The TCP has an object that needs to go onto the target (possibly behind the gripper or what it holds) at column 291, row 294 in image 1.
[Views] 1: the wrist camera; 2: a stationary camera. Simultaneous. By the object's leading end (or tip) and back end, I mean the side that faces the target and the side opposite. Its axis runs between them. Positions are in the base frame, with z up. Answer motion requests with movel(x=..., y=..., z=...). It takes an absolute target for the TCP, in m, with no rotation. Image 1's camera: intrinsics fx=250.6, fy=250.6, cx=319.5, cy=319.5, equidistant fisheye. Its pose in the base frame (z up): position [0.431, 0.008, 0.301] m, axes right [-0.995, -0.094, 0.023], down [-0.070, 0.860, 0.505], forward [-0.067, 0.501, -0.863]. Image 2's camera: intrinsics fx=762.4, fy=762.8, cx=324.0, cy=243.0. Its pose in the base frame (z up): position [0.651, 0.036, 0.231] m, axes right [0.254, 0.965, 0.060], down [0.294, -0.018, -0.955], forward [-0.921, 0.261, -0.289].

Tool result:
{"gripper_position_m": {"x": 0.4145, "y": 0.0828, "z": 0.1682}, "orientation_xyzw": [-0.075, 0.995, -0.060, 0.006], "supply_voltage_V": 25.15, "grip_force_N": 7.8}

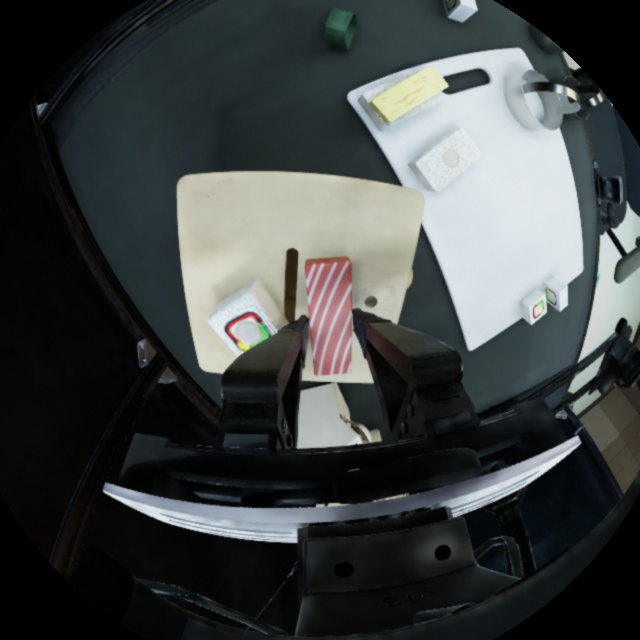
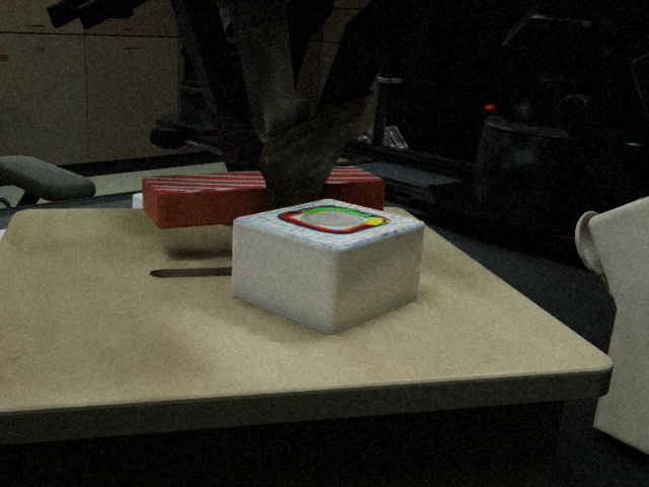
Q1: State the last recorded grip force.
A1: 7.8 N

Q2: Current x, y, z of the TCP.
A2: {"x": 0.4145, "y": 0.0828, "z": 0.1682}
